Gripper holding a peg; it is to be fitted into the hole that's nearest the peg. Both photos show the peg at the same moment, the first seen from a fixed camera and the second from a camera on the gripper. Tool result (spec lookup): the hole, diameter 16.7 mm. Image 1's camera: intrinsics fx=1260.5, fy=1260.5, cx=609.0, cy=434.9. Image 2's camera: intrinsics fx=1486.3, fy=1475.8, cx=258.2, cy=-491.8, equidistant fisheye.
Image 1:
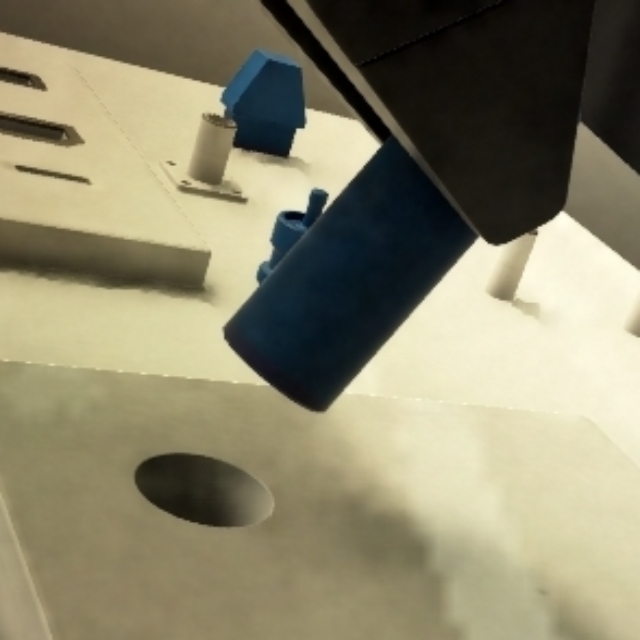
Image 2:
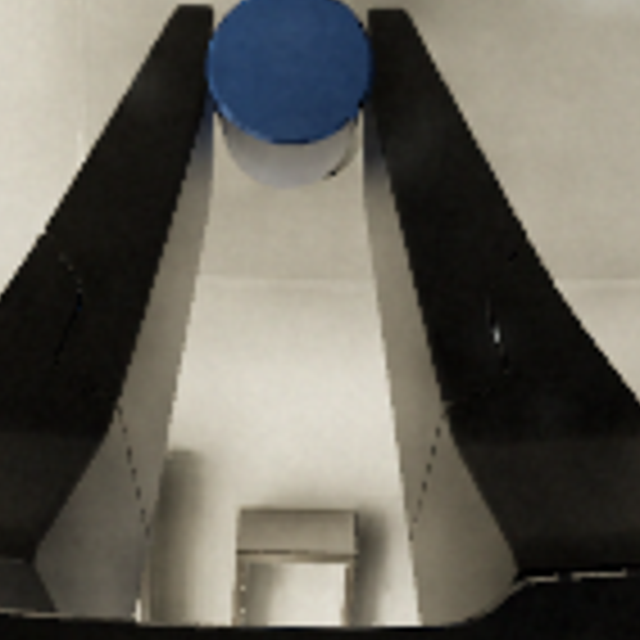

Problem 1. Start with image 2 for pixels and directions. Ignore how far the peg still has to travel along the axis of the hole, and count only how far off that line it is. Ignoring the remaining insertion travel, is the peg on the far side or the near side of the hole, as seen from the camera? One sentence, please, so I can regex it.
It is on the near side.
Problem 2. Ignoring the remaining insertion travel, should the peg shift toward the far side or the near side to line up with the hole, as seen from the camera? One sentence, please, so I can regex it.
It should shift toward the far side.
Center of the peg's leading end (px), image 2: (287, 127)
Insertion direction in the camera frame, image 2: [0.02, 0.09, 1.00]
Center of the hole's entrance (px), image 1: (205, 488)
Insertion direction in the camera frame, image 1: [-0.37, 0.86, 0.36]
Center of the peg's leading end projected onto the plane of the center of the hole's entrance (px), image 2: (287, 91)
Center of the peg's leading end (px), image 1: (272, 372)
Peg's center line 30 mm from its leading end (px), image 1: (432, 190)
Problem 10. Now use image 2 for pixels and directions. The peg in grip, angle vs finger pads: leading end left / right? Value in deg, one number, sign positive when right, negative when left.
-1
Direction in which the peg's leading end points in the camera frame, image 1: [-0.67, 0.74, 0.04]
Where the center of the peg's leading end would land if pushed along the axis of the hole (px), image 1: (239, 479)
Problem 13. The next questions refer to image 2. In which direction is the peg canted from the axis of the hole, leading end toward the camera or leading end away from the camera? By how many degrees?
Away, 26°
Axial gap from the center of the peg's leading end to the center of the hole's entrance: 15.8 mm
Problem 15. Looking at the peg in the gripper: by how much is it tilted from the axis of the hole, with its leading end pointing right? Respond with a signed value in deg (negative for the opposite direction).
-1
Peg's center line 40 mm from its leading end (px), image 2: (290, 78)
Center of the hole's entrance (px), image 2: (303, 127)
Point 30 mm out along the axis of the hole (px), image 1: (271, 271)
